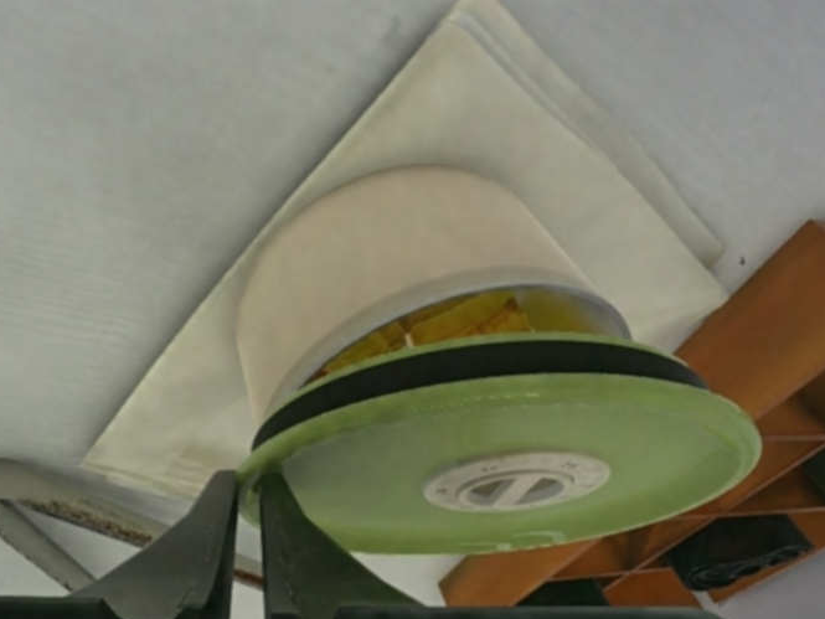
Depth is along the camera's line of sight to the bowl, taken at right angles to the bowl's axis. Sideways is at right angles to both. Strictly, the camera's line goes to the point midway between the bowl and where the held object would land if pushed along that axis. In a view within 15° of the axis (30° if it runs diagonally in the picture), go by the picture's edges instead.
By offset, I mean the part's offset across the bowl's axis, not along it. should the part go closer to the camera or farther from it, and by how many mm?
farther from the camera, 24 mm
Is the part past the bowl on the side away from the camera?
No
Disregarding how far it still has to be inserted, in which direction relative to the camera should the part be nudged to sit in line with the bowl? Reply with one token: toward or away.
away
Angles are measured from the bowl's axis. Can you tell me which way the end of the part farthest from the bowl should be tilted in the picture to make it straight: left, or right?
Right
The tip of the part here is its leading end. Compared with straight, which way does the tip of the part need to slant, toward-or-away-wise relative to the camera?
Away from the camera
